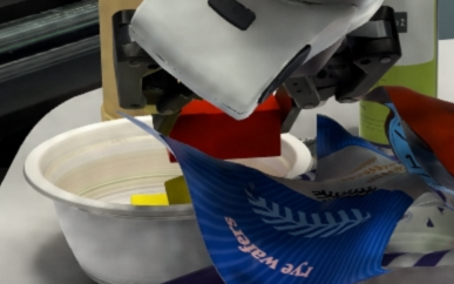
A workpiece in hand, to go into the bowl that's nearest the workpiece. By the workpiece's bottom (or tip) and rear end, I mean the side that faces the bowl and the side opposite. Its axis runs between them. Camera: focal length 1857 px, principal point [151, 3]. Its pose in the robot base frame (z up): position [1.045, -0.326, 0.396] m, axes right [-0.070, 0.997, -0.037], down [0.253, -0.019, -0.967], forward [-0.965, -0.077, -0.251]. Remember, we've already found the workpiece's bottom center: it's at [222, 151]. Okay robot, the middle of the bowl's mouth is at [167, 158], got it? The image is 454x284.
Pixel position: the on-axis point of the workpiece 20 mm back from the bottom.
[221, 115]
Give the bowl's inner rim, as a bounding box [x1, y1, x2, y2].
[41, 118, 294, 204]
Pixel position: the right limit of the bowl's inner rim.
[296, 154]
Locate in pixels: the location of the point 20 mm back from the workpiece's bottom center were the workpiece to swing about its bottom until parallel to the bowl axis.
[221, 115]
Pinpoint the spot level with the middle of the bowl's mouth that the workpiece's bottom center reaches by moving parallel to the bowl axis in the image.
[223, 169]
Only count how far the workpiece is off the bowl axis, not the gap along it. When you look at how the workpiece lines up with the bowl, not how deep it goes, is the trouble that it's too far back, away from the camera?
No
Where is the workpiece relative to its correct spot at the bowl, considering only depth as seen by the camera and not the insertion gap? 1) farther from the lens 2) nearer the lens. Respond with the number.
2
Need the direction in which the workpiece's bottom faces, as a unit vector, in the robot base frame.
[-0.01, -0.01, -1.00]
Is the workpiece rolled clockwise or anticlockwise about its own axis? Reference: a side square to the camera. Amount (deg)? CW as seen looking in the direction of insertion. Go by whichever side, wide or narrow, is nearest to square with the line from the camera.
Anticlockwise, 6.7 degrees
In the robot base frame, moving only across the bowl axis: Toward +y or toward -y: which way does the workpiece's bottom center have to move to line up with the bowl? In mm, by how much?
-y, 30.6 mm
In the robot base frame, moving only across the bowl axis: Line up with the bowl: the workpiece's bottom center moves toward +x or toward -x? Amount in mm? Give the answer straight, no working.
-x, 17.5 mm
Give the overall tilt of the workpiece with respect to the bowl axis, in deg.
0.6 degrees
